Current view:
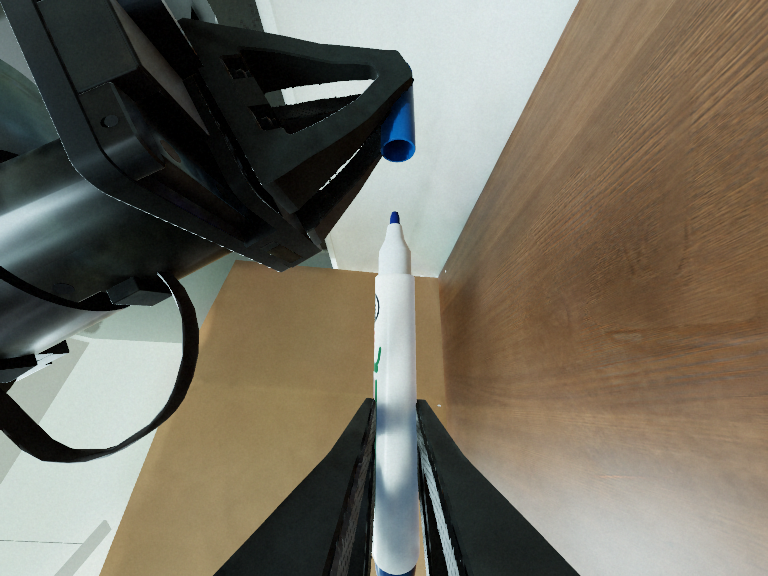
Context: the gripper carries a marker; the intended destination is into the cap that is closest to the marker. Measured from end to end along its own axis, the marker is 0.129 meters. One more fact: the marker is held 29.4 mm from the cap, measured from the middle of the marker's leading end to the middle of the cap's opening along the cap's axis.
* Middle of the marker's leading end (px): (394, 211)
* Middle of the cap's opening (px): (398, 151)
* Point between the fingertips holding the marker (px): (396, 412)
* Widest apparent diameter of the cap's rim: 31 px
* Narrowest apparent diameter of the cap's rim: 22 px
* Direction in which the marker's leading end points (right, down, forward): [0.01, -0.99, 0.14]
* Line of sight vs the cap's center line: 52.3°
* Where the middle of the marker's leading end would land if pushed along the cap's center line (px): (394, 146)
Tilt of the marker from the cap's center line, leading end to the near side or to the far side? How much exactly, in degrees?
Far side, 0.4°
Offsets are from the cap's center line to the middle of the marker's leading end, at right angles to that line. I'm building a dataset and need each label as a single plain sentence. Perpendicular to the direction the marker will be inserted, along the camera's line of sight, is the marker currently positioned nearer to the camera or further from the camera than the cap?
It is positioned nearer to the camera.
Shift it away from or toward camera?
Away
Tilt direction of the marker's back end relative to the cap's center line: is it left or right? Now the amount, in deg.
Left, 0.6°
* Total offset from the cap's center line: 3.7 mm
